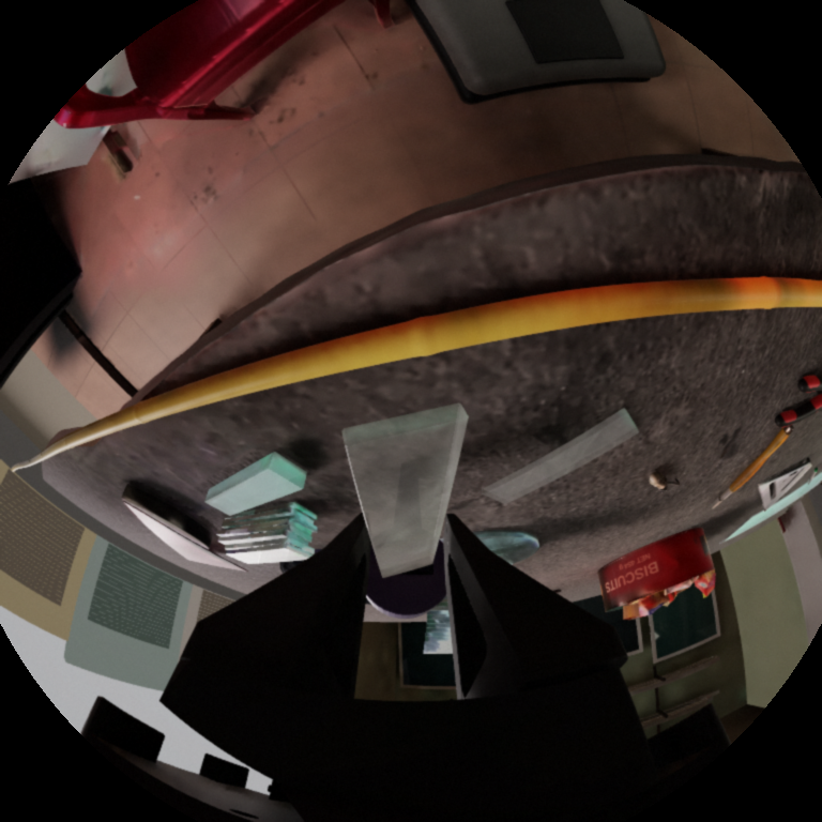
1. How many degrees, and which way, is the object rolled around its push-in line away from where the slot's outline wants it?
18.4° counterclockwise.
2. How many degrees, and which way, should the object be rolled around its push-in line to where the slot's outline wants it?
18.4° clockwise.
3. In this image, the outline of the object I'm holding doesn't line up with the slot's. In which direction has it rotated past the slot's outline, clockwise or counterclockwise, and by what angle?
Counterclockwise, 18.4°.
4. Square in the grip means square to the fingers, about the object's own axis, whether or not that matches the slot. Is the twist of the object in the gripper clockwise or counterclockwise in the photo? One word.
counterclockwise
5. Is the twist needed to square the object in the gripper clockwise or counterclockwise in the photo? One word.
clockwise
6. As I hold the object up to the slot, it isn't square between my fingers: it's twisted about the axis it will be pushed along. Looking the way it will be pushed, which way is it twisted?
Counterclockwise
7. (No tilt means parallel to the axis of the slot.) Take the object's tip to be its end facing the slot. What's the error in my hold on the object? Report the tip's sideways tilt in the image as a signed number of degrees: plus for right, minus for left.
3.4°
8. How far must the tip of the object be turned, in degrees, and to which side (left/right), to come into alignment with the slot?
3.4 degrees, left
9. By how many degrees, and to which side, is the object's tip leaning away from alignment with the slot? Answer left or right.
3.4 degrees, right
